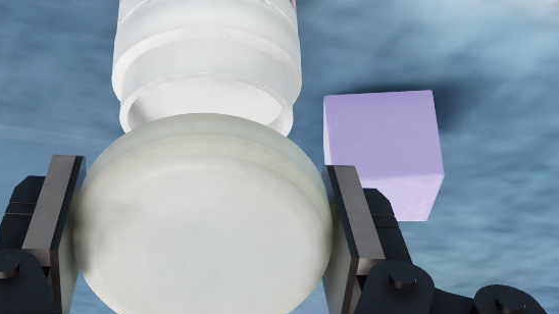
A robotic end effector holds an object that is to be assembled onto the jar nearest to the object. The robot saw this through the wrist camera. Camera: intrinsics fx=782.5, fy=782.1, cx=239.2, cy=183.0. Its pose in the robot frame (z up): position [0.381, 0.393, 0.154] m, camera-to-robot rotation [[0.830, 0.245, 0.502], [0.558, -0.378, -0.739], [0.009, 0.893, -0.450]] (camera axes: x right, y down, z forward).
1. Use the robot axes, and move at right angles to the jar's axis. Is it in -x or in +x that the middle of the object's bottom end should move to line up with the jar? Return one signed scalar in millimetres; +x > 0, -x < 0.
7.0
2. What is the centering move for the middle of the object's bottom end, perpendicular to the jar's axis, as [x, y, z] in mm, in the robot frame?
[7.0, -10.8, 0.0]
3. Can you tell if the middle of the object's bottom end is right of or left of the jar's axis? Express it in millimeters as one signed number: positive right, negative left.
-0.4
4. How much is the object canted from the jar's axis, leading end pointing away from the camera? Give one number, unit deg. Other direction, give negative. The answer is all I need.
26
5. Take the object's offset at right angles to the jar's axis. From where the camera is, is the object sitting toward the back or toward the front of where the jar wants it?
front
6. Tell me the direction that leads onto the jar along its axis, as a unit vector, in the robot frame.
[0.00, 0.00, -1.00]
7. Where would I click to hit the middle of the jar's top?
x=206, y=122
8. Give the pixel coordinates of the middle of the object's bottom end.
x=204, y=216
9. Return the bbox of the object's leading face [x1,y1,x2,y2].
[78, 112, 327, 302]
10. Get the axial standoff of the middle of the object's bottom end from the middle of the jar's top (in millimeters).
32.0
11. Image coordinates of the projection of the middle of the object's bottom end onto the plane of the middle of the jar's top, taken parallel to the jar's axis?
x=205, y=95
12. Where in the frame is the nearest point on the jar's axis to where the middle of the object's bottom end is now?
x=205, y=238
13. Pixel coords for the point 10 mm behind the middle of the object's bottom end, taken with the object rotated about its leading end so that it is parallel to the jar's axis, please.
x=203, y=258
